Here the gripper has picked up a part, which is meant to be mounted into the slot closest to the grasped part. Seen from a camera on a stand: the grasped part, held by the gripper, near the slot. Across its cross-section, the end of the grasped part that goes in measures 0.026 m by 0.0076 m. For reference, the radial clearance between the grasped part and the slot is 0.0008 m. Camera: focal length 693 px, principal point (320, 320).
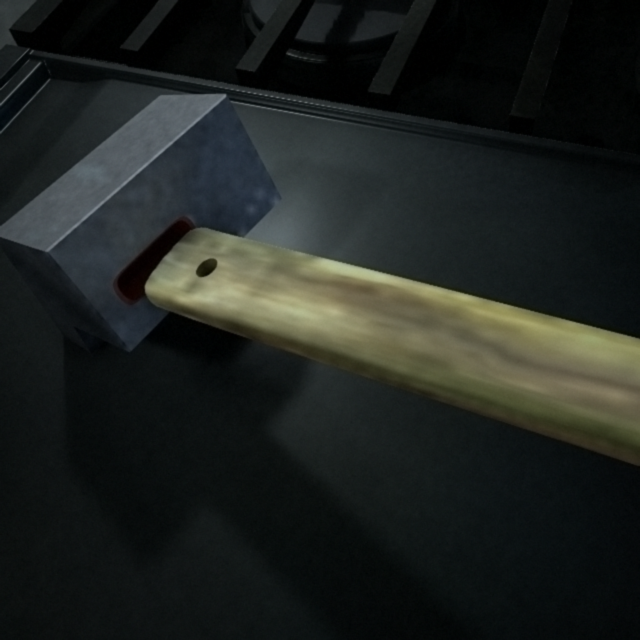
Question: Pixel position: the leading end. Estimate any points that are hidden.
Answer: (170, 263)

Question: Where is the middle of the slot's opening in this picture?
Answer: (157, 259)

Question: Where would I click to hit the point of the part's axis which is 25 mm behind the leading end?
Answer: (225, 278)

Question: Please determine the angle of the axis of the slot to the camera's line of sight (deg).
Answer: 33.2°

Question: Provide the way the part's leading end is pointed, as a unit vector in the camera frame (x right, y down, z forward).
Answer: [-0.70, -0.21, 0.68]

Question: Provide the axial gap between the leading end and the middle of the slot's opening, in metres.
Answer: 0.0032 m

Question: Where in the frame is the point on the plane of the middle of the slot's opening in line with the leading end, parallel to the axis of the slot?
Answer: (164, 261)

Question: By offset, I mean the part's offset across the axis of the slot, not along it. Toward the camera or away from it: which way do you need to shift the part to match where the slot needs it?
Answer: Toward

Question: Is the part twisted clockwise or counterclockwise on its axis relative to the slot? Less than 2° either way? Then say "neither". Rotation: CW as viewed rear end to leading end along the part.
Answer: Counterclockwise

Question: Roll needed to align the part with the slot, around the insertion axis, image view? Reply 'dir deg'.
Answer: cw 6.0
